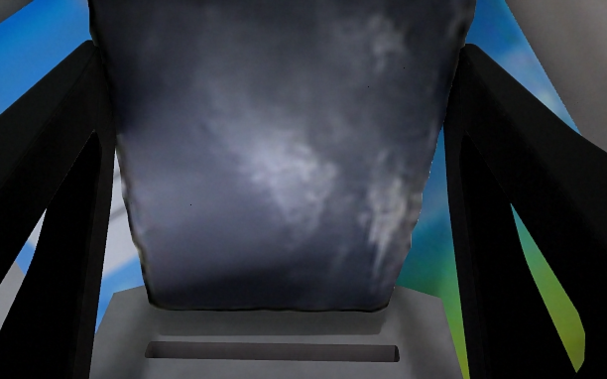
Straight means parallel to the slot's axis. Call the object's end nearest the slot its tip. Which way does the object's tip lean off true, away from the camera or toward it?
Away
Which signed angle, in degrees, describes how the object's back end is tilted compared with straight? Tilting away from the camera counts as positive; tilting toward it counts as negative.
-21°
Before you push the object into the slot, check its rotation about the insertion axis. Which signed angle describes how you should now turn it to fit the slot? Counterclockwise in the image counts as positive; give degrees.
-3°
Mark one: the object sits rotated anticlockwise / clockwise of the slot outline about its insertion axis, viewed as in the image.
anticlockwise
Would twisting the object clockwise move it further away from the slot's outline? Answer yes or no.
No
